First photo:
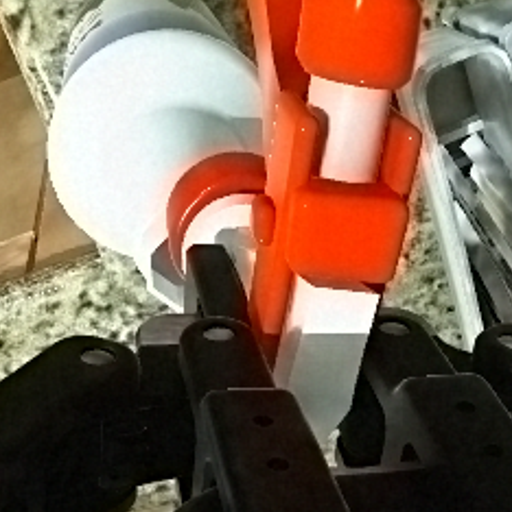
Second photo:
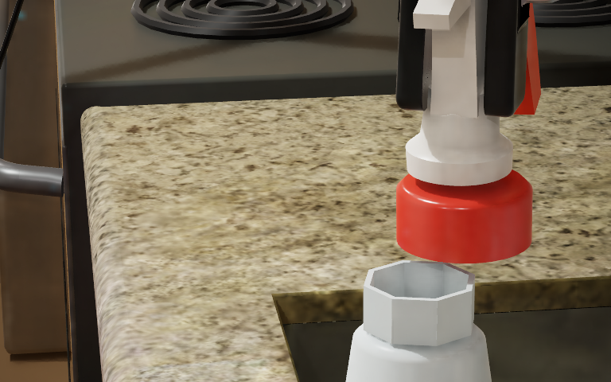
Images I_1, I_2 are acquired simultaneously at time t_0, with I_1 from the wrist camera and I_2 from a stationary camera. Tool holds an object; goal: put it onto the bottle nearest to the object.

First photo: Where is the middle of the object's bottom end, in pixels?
[233, 215]
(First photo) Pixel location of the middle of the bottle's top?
[196, 267]
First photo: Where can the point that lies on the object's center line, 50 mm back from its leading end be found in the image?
[269, 325]
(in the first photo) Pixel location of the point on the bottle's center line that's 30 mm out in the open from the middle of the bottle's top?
[210, 329]
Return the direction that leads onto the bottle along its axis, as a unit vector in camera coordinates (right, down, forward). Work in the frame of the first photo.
[0.01, -0.41, 0.91]
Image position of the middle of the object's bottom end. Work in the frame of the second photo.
[464, 238]
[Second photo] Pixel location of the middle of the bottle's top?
[419, 280]
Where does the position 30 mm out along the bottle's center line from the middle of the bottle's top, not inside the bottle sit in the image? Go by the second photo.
[420, 160]
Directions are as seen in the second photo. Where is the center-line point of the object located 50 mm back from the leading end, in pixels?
[465, 41]
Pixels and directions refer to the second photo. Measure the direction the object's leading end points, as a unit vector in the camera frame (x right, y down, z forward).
[0.02, 0.94, 0.34]
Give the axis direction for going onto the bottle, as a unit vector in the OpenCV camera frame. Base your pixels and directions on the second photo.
[0.01, 0.95, 0.32]
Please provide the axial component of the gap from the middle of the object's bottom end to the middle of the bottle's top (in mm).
5.1 mm
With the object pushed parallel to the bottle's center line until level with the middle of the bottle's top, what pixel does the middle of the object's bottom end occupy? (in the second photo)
[463, 258]
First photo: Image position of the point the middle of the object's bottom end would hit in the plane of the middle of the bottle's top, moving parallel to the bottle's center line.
[230, 206]
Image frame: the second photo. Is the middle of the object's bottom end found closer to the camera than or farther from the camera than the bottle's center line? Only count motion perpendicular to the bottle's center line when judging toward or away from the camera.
farther
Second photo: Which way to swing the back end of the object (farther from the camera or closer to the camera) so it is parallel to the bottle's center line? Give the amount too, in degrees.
farther, 1 deg
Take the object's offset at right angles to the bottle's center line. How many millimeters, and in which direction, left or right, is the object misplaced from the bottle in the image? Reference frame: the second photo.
10.5 mm, right
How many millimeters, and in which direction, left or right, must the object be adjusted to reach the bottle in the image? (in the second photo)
10.5 mm, left
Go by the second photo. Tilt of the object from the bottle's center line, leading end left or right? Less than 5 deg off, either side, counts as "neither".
neither
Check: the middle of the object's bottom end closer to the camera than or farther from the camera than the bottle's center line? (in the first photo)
closer
